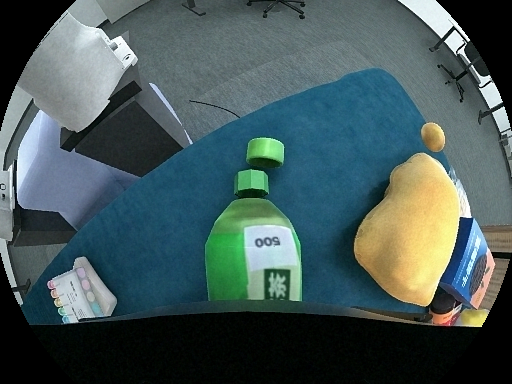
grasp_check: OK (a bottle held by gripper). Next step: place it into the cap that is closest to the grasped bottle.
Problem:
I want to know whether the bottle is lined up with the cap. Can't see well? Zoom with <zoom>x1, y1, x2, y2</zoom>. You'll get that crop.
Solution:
<zoom>190, 60, 390, 260</zoom>
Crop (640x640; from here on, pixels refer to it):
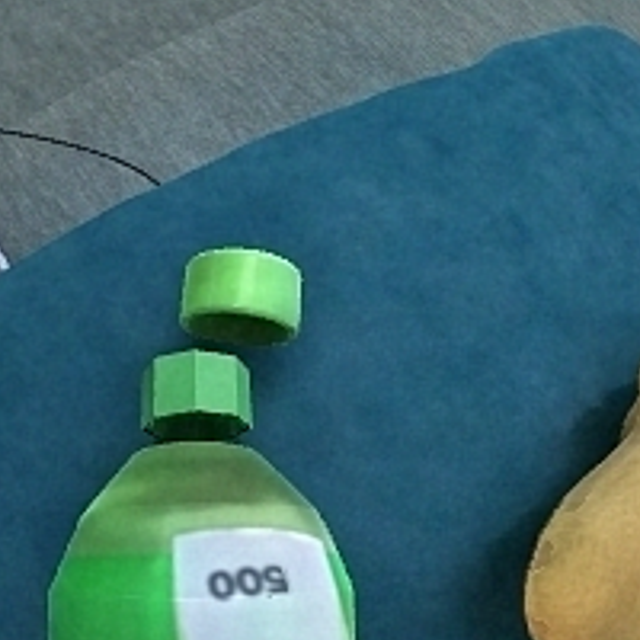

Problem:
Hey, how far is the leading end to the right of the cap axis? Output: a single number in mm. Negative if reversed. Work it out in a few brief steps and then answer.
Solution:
Leading end at (195, 372), cap at (238, 329)
Gap along the axis ≈ 13.6 mm
Pushed straight in, it lands at (202, 318)
Its miss has a component of 37.6 px left
Scale that way ≈ 3.97 px/mm
Offset = 37.6 / 3.97 = 9.5 mm
Final answer: -9.5

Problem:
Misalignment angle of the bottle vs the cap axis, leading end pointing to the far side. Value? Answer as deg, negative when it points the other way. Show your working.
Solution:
If it were straight, the bottle would be seen about 78° from end-on
It's seen about 67° from end-on
Its tail end leans 78 - 67 = 11° to the near side, so its leading end points to the far side
Final answer: +11

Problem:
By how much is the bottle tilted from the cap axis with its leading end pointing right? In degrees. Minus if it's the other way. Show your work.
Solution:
Leading end at (195, 372)
50 mm back along its center line: (199, 583)
If it were straight, that would be at (171, 579)
The difference has a component of 28.4 px right
At about 4.38 px/mm, that's 28.4 / 4.38 = 6.5 mm
Its tail end leans asin(6.5 / 50) = 7° that way, so its leading end points left
Final answer: -7

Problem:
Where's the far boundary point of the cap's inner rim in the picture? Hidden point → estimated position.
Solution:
(235, 343)

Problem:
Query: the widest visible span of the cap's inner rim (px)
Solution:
105

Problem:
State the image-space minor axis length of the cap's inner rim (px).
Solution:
31

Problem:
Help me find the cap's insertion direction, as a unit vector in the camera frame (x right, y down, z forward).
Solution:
[0.11, -0.98, 0.13]

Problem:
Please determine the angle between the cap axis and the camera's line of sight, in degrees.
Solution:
73

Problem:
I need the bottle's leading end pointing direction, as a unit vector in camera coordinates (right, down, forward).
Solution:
[-0.02, -0.95, 0.30]

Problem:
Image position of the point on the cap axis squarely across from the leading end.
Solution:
(233, 381)
